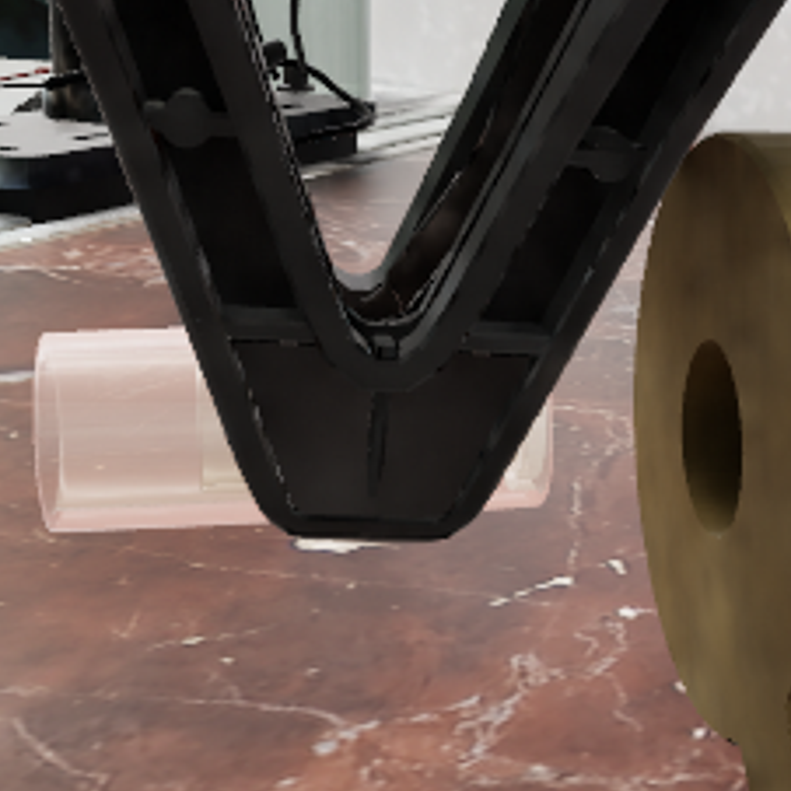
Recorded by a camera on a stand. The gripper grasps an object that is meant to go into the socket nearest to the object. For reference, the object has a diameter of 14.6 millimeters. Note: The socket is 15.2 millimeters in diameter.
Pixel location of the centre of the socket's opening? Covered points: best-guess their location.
[710, 438]
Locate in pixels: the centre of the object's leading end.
[536, 414]
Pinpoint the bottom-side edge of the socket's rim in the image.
[714, 538]
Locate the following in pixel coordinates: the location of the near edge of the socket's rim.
[742, 438]
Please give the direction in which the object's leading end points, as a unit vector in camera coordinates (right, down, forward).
[0.98, -0.03, 0.20]
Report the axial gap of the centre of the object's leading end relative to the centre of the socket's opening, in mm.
13.3 mm
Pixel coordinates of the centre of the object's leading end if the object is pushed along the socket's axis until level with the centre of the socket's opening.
[702, 409]
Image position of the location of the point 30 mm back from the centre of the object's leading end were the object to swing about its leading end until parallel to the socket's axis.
[130, 429]
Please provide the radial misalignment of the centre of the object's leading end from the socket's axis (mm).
2.9 mm
